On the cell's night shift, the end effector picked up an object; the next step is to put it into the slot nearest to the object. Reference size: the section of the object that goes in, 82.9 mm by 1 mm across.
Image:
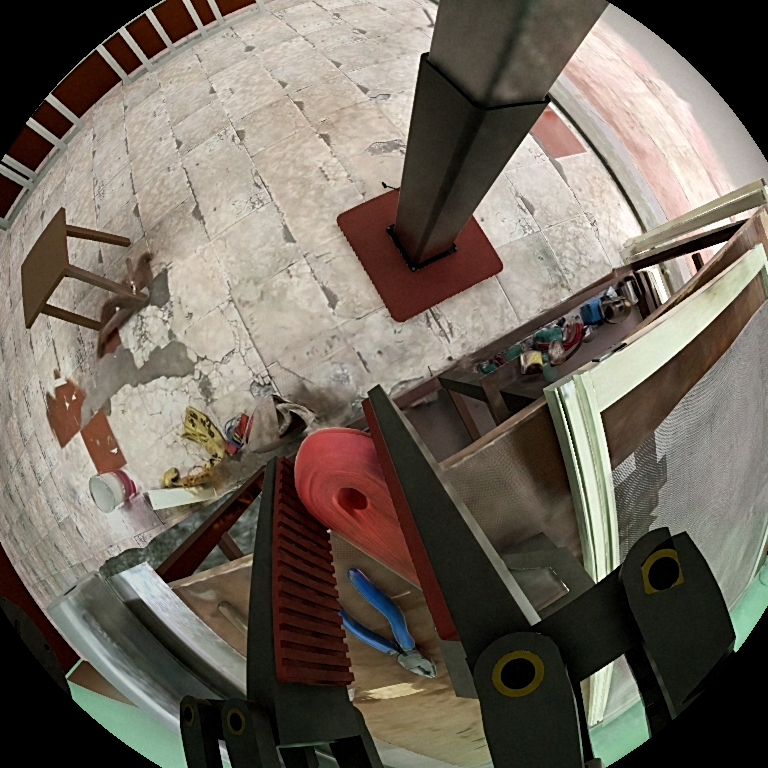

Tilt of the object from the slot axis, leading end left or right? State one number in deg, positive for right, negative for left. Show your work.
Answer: Leading end at (519, 621)
50 mm back along its center line: (499, 607)
If it were straight, that would be at (507, 602)
The difference has a component of 9.8 px left
At about 1.69 px/mm, that's 9.8 / 1.69 = 5.8 mm
Its rear end leans asin(5.8 / 50) = 7° that way, so its leading end points right
Answer: 7

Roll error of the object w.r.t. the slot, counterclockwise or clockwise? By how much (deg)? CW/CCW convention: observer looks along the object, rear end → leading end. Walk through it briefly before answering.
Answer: Across its leading end, its midline runs from (469, 645) to (569, 591)
Matched to the slot, that would run from (470, 647) to (568, 589)
So it's rolled about 2° clockwise
Answer: Clockwise, 2 degrees
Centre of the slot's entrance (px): (519, 622)
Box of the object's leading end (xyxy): [469, 590, 568, 646]
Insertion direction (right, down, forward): [0.47, 0.80, 0.37]
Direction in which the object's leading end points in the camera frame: [0.57, 0.74, 0.36]

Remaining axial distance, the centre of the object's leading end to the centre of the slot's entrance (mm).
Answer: Can't tell exactly at this size: roughly 0 to 15 mm. A closer look would settle it.
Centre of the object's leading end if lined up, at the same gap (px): (518, 620)
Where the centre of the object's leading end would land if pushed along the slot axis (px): (520, 623)
